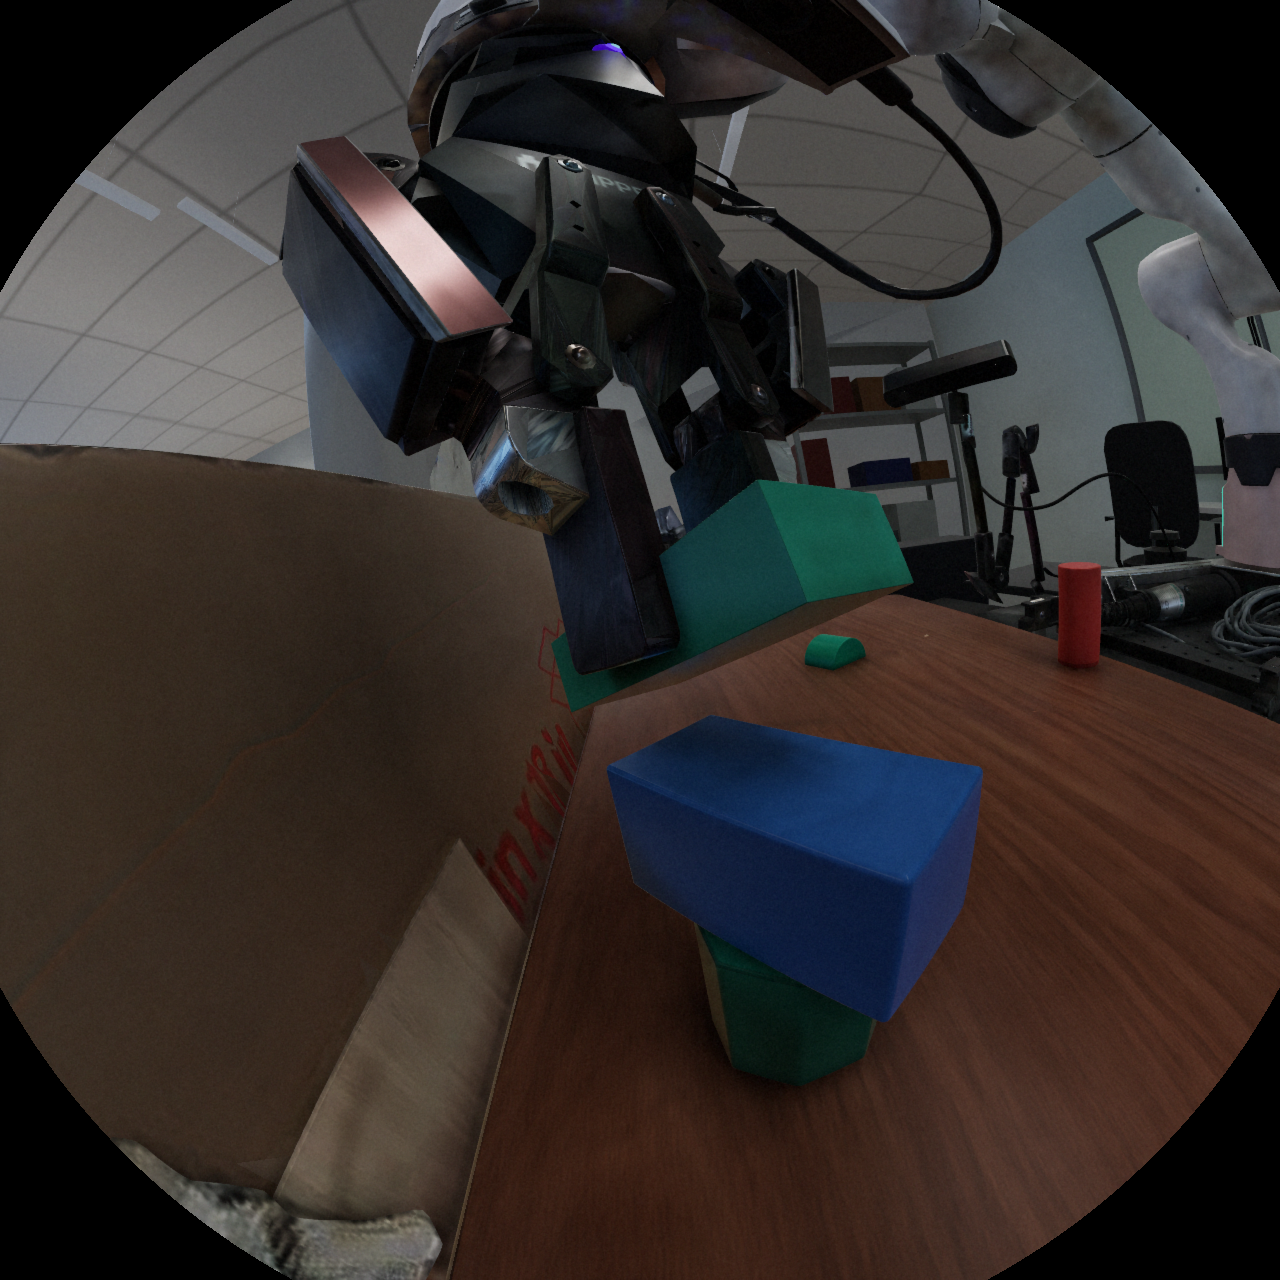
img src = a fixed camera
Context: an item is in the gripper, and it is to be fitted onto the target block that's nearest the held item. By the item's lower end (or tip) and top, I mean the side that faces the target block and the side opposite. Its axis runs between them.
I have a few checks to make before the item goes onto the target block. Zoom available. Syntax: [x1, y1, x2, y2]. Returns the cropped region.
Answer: [440, 350, 1130, 1040]
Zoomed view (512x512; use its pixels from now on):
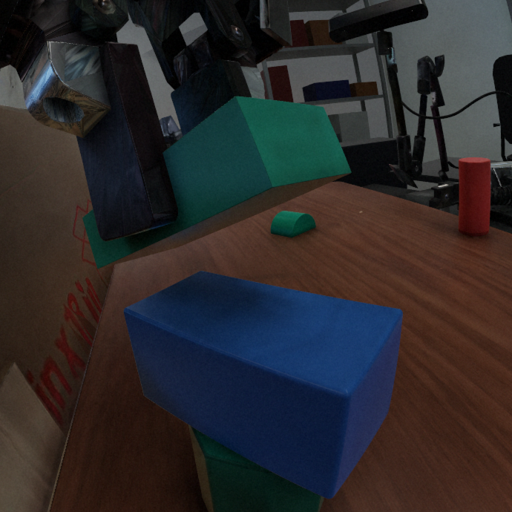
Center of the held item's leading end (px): [207, 229]
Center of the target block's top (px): [252, 312]
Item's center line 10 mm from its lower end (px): [193, 186]
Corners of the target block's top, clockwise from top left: [119, 307], [201, 267], [406, 307], [348, 397]
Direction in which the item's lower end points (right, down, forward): [0.30, 0.94, -0.16]
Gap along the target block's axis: 17.9 mm
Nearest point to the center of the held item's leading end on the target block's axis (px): [243, 233]
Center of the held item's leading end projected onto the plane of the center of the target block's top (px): [217, 301]
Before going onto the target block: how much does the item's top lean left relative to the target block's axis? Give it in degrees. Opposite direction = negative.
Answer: 11
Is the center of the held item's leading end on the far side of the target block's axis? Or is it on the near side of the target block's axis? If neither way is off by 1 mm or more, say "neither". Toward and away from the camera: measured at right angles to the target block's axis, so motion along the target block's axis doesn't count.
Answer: Far side
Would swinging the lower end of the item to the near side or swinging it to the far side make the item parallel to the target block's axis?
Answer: Far side
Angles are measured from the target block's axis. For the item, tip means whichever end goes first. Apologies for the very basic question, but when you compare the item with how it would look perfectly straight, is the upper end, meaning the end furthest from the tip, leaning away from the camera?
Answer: Yes
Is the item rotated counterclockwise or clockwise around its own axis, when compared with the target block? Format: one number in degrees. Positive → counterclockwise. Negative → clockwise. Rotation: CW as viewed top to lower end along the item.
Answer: 0
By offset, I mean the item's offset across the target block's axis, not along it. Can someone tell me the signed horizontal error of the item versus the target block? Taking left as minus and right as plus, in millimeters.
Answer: -7.4 mm
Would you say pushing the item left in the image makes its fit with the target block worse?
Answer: Yes
